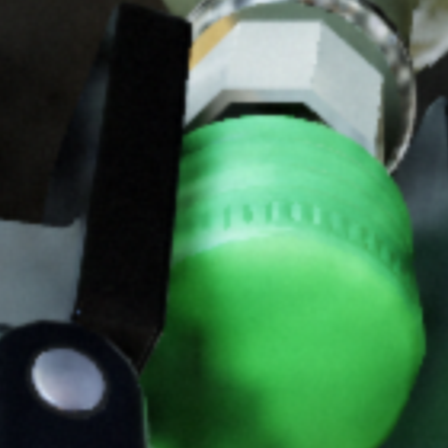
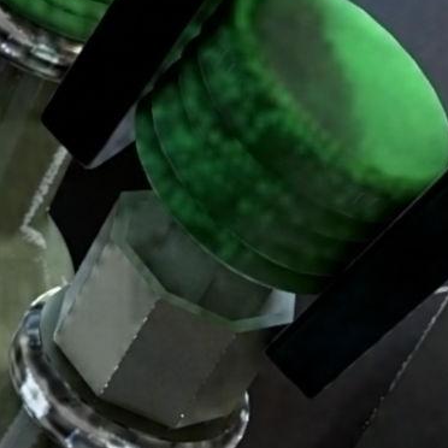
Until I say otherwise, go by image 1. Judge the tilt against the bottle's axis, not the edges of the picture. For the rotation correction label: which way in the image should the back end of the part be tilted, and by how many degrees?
Left, 8.8°
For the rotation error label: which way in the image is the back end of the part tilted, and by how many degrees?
Right, 8.8°
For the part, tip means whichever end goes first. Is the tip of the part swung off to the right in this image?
No.
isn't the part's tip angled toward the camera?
yes
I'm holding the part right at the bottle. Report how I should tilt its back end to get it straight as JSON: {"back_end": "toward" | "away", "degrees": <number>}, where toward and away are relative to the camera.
{"back_end": "toward", "degrees": 4.1}
